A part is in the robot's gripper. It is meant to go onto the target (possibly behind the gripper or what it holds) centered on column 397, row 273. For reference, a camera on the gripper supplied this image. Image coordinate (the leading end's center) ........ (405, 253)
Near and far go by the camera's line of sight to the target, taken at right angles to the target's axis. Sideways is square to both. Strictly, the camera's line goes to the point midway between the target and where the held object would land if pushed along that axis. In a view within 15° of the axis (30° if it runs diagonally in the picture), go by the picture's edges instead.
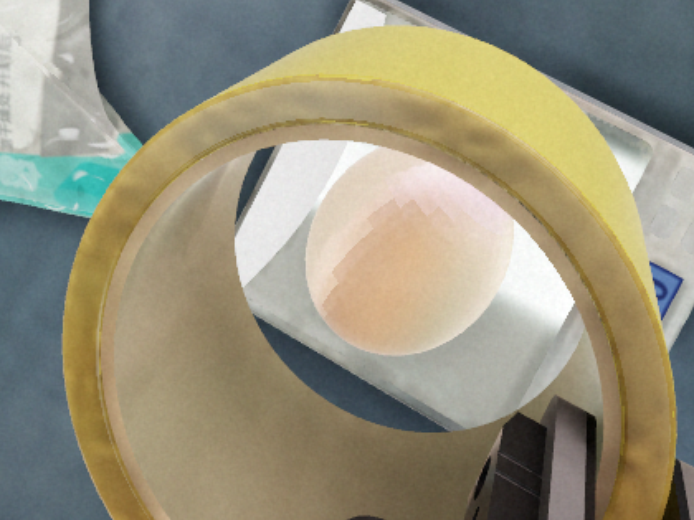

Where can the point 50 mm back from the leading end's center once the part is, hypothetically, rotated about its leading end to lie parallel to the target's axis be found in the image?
(359, 357)
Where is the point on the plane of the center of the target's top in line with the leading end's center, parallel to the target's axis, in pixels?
(412, 238)
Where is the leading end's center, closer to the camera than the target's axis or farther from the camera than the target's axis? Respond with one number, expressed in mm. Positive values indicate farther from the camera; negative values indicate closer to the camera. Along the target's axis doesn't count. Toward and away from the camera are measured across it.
-9.3
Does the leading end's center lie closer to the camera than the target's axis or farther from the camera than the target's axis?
closer
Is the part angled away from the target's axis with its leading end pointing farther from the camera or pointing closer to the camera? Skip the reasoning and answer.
closer
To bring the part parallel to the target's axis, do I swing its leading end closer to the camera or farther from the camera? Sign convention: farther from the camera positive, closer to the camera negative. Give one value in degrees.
6
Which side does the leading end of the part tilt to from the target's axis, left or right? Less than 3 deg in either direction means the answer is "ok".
ok
